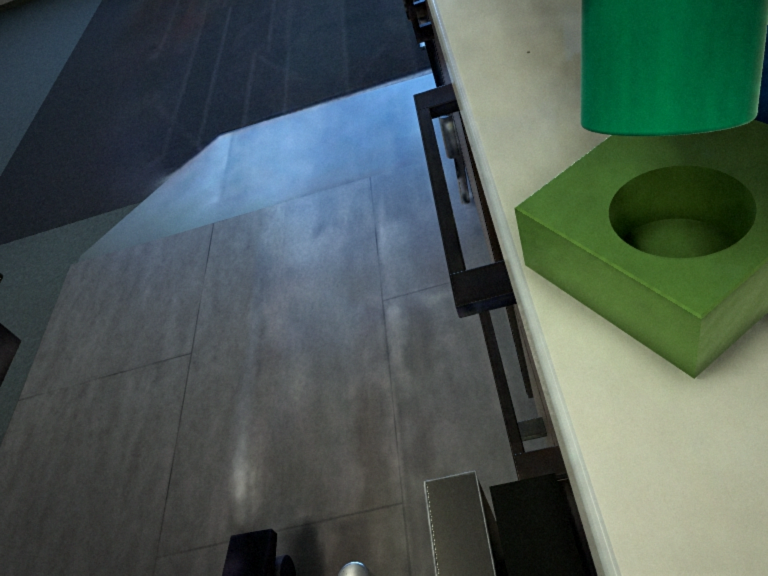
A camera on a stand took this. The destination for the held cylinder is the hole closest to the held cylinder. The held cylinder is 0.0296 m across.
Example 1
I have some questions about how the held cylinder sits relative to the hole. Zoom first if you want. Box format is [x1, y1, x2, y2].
[298, 0, 768, 470]
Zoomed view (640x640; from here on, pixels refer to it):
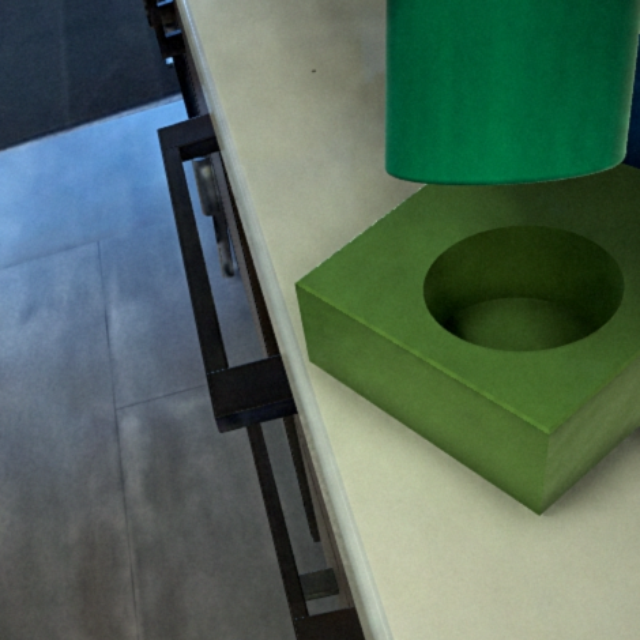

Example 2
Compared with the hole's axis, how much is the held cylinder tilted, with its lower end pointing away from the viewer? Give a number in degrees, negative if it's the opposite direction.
-27

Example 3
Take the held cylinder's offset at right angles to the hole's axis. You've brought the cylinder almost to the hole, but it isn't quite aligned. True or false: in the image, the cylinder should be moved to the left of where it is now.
False

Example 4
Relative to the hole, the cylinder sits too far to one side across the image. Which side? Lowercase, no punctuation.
left

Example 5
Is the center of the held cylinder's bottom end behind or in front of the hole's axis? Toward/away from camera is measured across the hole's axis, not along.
in front

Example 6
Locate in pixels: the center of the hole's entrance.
(519, 284)

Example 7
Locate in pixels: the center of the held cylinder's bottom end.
(498, 165)

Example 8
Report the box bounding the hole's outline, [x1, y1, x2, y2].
[423, 225, 623, 351]

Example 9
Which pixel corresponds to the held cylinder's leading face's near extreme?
(496, 186)

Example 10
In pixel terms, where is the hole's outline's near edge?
(516, 351)

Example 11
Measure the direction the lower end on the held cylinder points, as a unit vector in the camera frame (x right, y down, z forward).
[0.11, 0.92, 0.38]

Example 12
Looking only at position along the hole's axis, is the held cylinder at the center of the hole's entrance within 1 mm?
no

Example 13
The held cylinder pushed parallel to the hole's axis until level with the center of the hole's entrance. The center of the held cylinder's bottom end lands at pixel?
(492, 329)

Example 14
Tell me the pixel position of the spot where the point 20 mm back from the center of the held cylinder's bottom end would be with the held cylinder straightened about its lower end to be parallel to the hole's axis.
(503, 26)

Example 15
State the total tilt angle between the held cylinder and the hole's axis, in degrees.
27 deg
